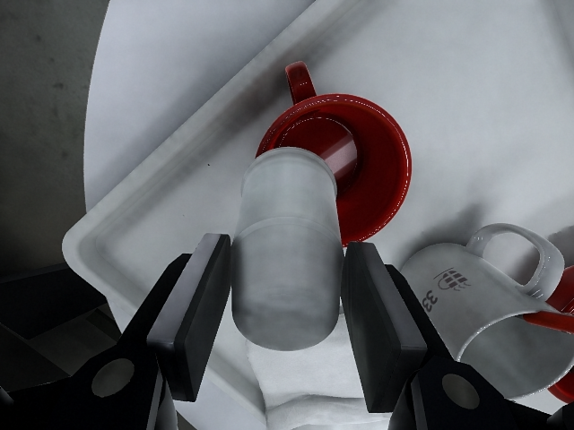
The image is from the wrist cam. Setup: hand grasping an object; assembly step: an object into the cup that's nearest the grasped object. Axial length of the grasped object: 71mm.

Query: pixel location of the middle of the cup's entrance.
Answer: (332, 180)
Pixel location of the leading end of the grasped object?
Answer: (288, 192)
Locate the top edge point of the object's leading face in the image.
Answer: (288, 146)
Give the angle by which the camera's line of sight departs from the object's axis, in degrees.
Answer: 29
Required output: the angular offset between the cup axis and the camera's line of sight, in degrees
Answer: 15
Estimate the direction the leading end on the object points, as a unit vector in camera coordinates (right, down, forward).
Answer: [0.02, -0.56, 0.83]
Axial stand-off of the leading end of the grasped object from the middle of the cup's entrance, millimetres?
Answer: 26 mm
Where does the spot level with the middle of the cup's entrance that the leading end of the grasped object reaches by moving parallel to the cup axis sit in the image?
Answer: (288, 180)
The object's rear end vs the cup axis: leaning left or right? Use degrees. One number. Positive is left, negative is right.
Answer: 1
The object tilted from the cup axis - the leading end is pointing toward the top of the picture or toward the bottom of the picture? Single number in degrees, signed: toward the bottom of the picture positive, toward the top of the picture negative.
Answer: -14
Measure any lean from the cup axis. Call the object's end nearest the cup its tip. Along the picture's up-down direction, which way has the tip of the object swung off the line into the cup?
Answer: Upward
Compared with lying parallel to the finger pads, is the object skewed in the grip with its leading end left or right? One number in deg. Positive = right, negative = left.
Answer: 0
